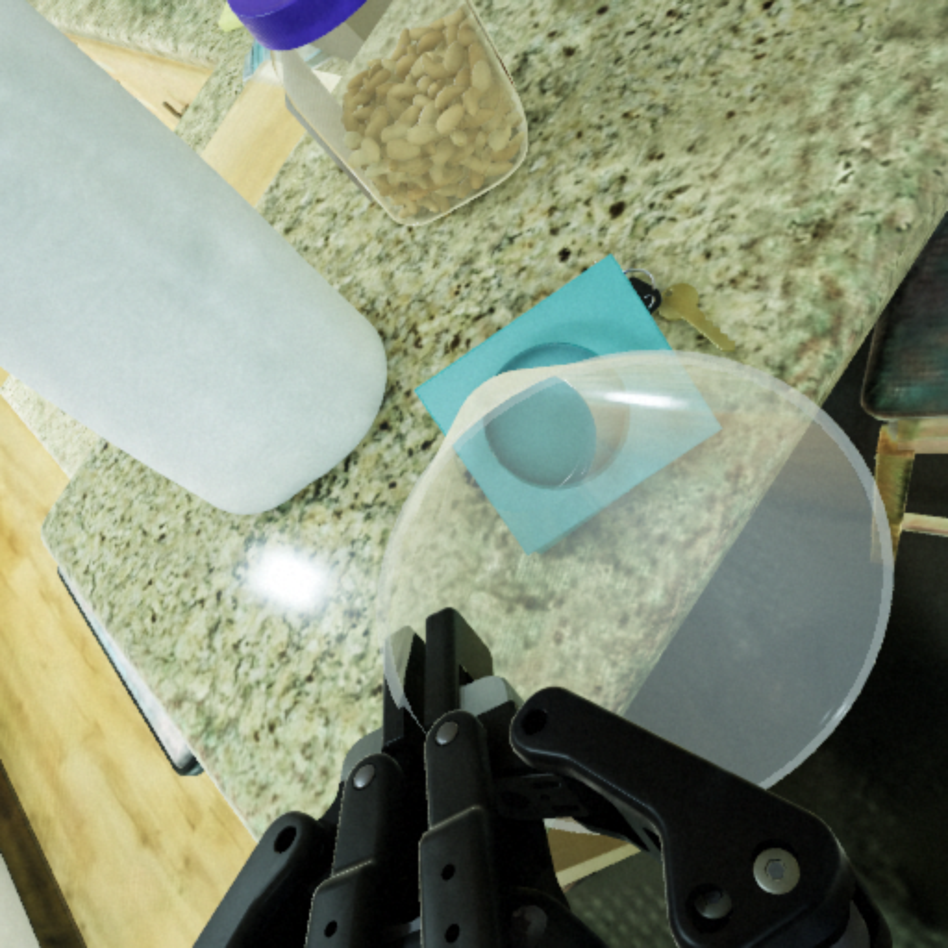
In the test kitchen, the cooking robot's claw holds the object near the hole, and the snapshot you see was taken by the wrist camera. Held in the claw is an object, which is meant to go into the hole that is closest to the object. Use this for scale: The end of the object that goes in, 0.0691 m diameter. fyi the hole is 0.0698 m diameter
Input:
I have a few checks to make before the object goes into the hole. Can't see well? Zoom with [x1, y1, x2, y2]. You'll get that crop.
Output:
[290, 190, 780, 680]
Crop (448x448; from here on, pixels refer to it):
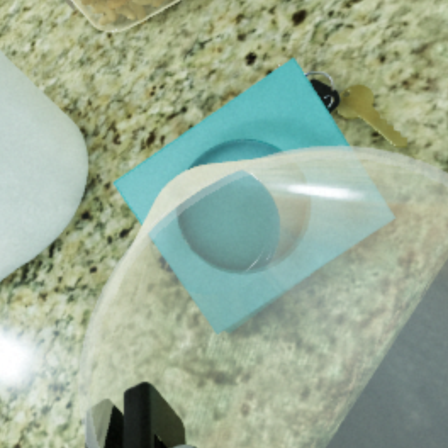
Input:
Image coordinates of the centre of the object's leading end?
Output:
[213, 229]
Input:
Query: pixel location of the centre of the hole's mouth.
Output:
[243, 207]
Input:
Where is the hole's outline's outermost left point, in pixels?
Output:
[175, 207]
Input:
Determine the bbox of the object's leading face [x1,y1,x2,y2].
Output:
[152, 168, 273, 287]
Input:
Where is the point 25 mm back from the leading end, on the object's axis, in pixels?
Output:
[220, 239]
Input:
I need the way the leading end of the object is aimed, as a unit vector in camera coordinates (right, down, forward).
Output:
[-0.06, -0.24, 0.97]
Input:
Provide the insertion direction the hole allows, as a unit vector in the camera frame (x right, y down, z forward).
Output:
[0.01, -0.14, 0.99]
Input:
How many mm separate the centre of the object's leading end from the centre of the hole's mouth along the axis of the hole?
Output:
Can't tell exactly when looking along the axis: about 0 to 14 mm. A side view would help.
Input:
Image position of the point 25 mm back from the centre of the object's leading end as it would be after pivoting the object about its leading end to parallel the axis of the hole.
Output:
[216, 234]
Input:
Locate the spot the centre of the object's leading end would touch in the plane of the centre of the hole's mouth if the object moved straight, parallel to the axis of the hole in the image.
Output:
[212, 228]
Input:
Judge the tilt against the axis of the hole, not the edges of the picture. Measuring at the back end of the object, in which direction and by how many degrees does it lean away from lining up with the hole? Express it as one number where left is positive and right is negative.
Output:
-4°
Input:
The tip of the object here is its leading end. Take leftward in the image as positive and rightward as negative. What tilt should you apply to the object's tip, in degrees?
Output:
-4°
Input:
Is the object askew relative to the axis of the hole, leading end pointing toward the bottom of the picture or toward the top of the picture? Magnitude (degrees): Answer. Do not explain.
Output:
Up, 6 degrees
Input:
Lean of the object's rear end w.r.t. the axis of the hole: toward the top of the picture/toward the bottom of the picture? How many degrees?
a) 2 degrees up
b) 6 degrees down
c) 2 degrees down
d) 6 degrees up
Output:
b
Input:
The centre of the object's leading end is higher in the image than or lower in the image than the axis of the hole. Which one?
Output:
Lower
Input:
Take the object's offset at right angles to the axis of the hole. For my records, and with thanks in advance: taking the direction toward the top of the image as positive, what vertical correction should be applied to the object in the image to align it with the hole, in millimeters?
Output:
+11 mm
